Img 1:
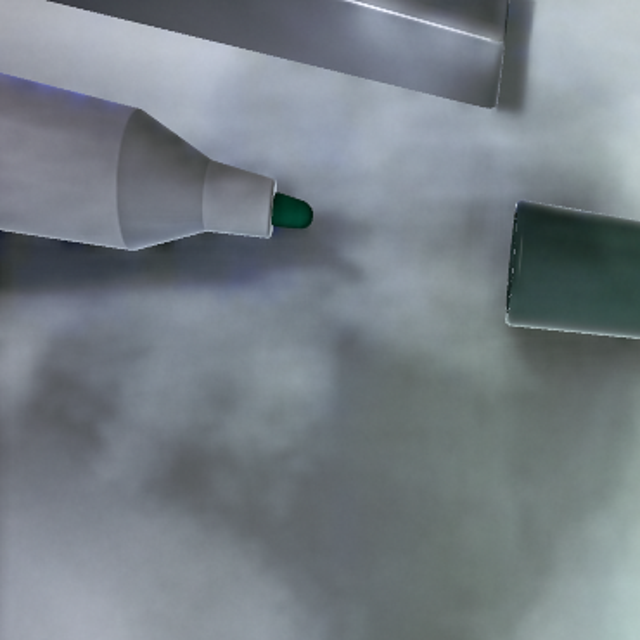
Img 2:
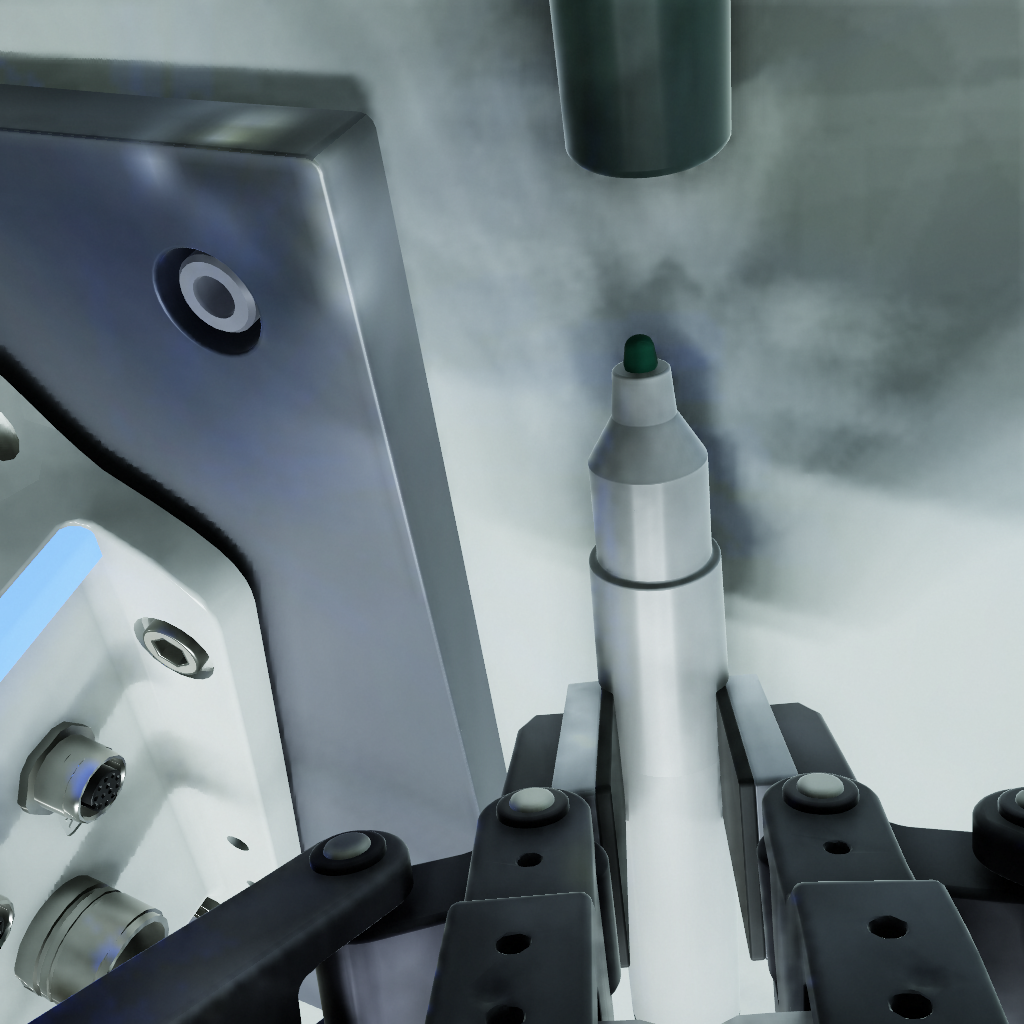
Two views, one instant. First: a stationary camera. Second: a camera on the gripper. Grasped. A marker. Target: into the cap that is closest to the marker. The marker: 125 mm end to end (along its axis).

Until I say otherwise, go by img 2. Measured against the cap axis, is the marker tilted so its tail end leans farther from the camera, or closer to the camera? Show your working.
Leading end at (638, 335)
50 mm back along its center line: (662, 676)
If it were straight, that would be at (658, 616)
The difference has a component of 66.8 px closer to the camera
At about 5.34 px/mm, that's 66.8 / 5.34 = 12.5 mm
Its tail end leans asin(12.5 / 50) = 14° that way, so its leading end points farther from the camera
Answer: closer
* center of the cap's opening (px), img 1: (511, 263)
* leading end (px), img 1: (312, 217)
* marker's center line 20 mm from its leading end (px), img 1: (86, 170)
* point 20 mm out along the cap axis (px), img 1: (346, 240)
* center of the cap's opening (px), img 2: (647, 141)
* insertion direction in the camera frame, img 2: [-0.14, -0.73, -0.67]
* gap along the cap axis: 24.0 mm
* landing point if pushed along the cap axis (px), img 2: (624, 143)
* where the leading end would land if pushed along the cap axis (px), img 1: (512, 246)
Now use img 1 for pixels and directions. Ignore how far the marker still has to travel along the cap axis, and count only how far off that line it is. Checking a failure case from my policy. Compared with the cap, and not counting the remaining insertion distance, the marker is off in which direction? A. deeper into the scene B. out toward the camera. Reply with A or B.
A
